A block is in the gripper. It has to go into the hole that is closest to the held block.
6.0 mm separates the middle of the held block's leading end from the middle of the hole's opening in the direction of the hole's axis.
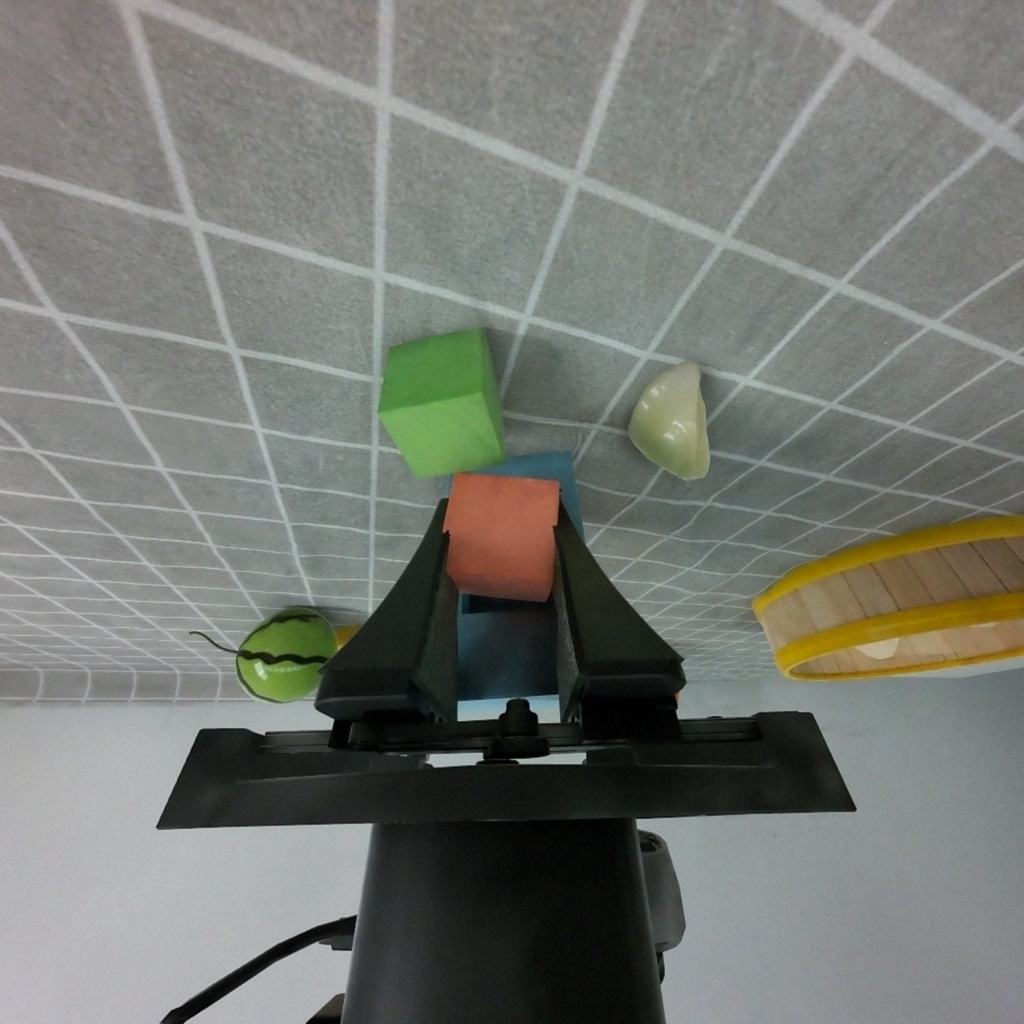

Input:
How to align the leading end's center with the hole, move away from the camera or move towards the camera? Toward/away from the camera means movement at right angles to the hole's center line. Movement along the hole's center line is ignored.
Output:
Towards
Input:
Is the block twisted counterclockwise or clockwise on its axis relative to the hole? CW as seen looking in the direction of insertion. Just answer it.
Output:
Clockwise
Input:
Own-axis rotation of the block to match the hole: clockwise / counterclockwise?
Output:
Counterclockwise
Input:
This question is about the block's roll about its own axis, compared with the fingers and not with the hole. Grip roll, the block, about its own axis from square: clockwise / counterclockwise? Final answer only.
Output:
Clockwise
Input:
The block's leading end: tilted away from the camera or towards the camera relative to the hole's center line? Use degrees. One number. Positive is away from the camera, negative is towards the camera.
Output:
12
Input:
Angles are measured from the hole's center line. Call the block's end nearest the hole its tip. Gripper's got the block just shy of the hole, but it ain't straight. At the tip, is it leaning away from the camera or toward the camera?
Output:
Away
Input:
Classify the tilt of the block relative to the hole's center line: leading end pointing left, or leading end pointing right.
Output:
Left
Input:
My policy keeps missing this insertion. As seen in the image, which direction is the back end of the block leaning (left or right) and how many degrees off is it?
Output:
Right, 4 degrees
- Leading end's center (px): [504, 555]
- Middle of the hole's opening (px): [507, 567]
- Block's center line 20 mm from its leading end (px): [502, 538]
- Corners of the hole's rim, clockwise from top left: [464, 534], [549, 524], [558, 606], [461, 615]
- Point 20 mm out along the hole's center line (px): [498, 544]
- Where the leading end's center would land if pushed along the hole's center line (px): [507, 561]
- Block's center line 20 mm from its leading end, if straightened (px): [495, 529]
